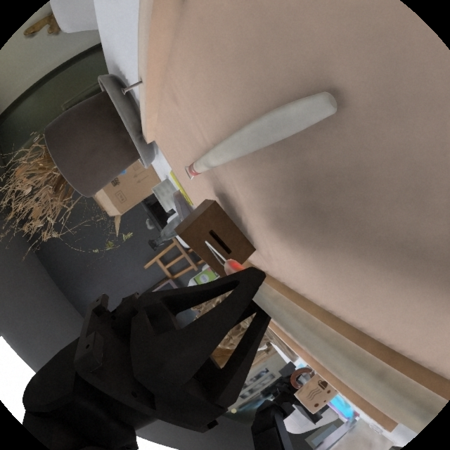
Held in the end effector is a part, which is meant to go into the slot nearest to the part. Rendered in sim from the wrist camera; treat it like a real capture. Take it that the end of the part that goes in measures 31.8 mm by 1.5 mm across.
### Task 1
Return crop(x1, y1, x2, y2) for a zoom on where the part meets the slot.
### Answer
crop(160, 220, 260, 320)
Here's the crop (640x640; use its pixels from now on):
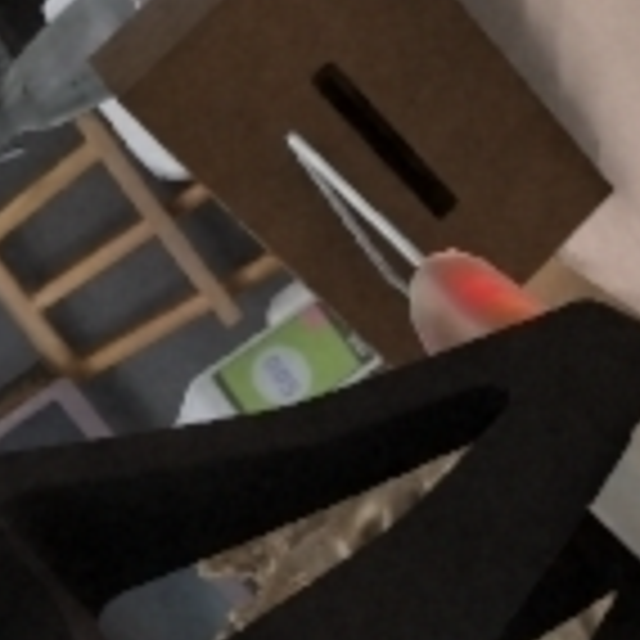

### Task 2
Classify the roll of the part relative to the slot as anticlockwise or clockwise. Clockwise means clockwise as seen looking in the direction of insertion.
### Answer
clockwise

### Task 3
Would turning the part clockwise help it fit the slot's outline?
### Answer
No.

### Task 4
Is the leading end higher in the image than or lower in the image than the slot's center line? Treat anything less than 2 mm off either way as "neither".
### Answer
lower

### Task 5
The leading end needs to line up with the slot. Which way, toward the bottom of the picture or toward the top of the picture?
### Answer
up

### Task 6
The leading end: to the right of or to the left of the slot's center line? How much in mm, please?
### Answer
9 mm left

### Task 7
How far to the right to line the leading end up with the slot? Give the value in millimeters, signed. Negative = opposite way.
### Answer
+9

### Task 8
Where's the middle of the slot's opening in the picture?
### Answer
(387, 143)

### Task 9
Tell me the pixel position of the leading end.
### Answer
(336, 203)

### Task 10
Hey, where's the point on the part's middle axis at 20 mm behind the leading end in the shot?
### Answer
(379, 241)

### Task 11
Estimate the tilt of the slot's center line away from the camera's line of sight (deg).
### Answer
26

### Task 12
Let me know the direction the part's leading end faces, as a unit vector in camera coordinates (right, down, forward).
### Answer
[-0.37, -0.16, 0.91]

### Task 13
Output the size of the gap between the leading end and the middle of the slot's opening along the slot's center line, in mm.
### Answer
1

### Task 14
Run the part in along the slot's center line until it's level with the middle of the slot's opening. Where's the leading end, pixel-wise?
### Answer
(334, 201)
